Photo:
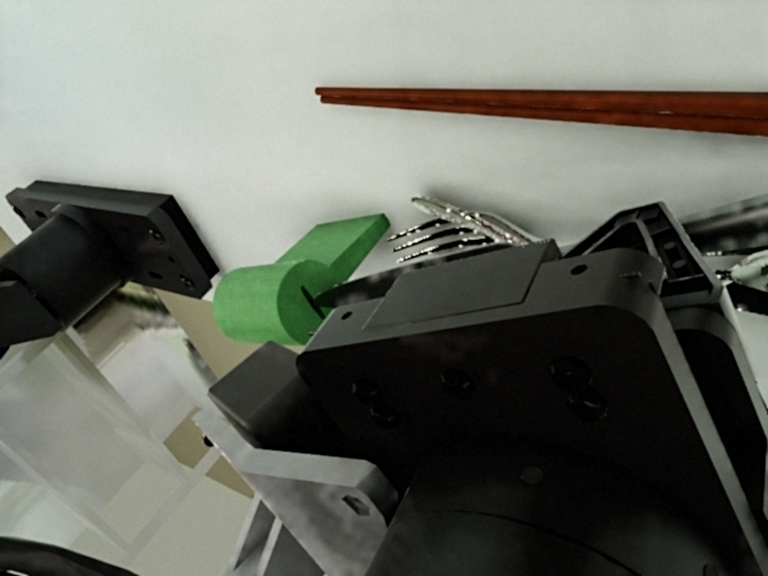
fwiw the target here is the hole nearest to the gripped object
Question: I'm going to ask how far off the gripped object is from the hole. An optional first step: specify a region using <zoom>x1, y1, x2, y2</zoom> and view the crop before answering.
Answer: <zoom>270, 250, 410, 390</zoom>
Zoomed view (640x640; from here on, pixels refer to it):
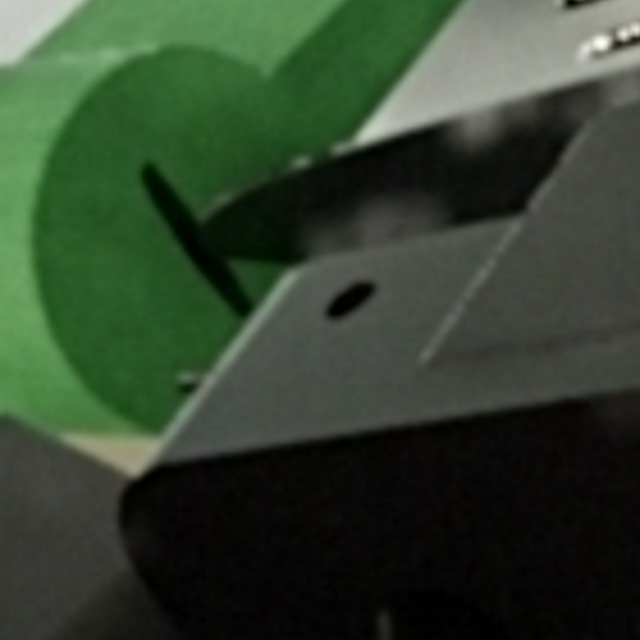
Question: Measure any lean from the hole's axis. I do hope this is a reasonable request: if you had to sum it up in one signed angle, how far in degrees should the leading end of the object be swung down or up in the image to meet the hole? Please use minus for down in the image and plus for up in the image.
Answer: +7°
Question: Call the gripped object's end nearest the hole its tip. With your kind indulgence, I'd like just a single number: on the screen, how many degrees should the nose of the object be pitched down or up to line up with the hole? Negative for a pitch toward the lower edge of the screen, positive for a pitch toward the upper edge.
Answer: +7°
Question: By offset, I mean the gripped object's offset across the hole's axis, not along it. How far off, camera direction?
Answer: 1.9 mm too close to the camera.
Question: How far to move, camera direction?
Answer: 1.9 mm away from the camera.
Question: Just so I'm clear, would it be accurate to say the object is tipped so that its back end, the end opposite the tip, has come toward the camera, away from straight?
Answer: No
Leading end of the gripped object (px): (198, 244)
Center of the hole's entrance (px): (195, 242)
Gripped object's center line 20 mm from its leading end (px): (354, 213)
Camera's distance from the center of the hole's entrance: 28.1 cm
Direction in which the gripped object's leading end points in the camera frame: [-0.74, 0.15, 0.65]
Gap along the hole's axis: 3.0 mm
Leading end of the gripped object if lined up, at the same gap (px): (215, 241)
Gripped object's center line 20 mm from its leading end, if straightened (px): (339, 240)
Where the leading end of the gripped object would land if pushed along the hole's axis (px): (178, 245)
